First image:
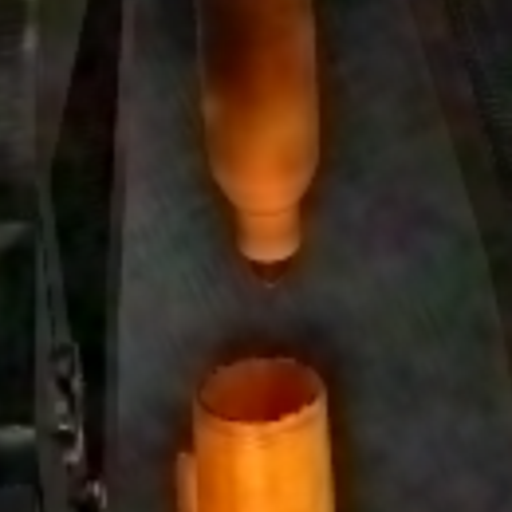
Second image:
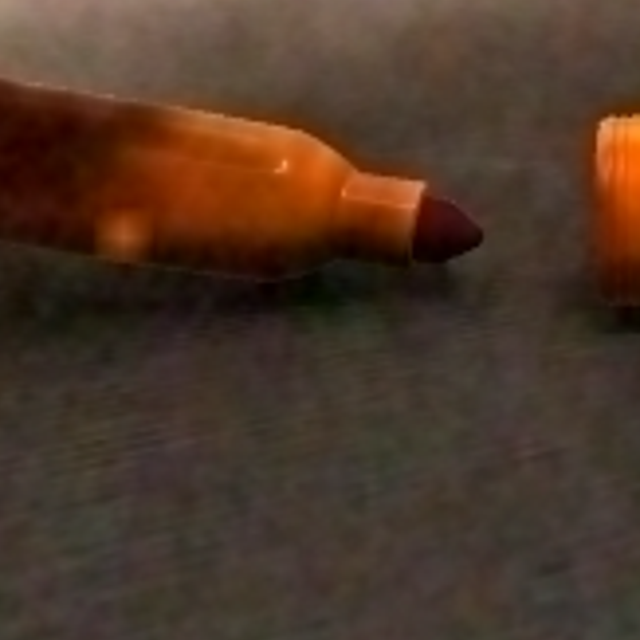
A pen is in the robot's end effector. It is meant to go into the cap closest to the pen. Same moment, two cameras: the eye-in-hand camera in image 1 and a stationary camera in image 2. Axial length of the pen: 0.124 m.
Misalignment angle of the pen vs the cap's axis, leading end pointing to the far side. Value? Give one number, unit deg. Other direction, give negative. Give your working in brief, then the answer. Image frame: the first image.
If it were straight, the pen would be seen about 65° from end-on
It's seen about 54° from end-on
Its rear end leans 65 - 54 = 11° to the near side, so its leading end points to the far side
Final answer: 11
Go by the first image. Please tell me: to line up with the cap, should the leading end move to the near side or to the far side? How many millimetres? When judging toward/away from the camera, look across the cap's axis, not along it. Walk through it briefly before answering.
The first image: leading end at [271, 284], cap at [258, 388]
The second image: leading end at [483, 237], cap at [602, 210]
Let g be the gap along the axis, d the offset away from the first image's camera, and s the offset to the right in the first image
s ≈ 1.9 mm
In the first image it looks 9.2 mm out along the axis: 0.88 g + 0.47 d = 9.2
In the second image it looks 1.9 mm across the axis (down is positive): 0.92 d - 0.4 s = 1.9
Solving: g = 8.9 mm, d = 2.9 mm
Final answer: 2.9 mm to the near side
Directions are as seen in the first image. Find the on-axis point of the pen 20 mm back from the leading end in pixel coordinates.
[260, 103]
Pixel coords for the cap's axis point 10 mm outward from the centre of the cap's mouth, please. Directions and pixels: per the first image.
[252, 287]
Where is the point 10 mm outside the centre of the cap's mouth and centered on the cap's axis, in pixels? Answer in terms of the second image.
[460, 212]
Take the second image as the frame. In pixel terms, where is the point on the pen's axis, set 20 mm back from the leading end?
[202, 192]
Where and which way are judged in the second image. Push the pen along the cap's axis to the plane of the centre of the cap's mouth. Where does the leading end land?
[606, 236]
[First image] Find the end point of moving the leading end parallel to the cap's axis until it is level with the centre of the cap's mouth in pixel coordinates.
[277, 372]
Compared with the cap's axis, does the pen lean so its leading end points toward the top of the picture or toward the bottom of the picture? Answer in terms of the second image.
Down
